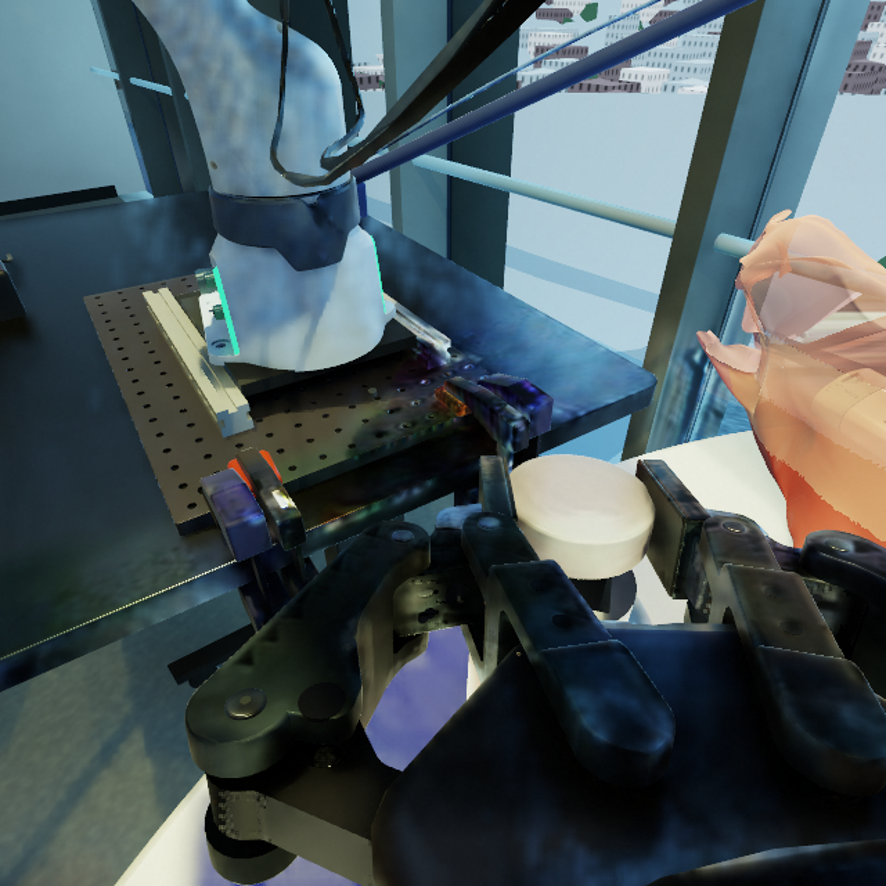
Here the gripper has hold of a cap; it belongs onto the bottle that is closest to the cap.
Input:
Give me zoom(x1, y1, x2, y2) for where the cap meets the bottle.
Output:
zoom(480, 450, 700, 670)
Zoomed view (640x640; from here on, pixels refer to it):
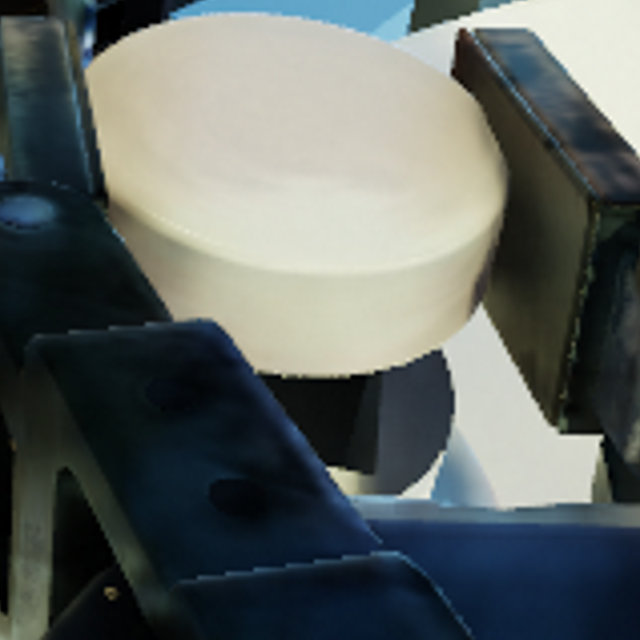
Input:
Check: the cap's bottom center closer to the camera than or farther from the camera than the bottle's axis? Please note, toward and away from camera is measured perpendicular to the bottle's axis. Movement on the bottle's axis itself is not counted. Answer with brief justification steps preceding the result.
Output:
Bottom at [268, 229], bottle at [271, 365]
Gap along the axis ≈ 14.1 mm
Pushed straight on, it lands at [247, 329]
Its miss has a component of 29.0 px farther from the camera
Scale that way ≈ 7.65 px/mm
Offset = 29.0 / 7.65 = 3.8 mm
=> farther
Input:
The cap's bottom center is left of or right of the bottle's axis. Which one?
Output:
left
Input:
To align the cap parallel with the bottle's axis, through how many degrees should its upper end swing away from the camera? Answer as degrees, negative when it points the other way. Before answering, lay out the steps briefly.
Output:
If it were straight, the cap would be seen about 46° from end-on
It's seen about 52° from end-on
Its upper end leans 52 - 46 = 6° farther from the camera, so its bottom points closer to the camera
=> -6
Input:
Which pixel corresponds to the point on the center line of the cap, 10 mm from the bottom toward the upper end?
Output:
[282, 144]
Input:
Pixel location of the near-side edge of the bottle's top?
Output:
[241, 510]
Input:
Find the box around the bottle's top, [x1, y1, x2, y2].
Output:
[92, 235, 452, 518]
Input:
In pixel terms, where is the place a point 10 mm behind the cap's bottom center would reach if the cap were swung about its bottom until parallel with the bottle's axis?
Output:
[283, 152]
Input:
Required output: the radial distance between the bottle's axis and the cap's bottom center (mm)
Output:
4.8 mm
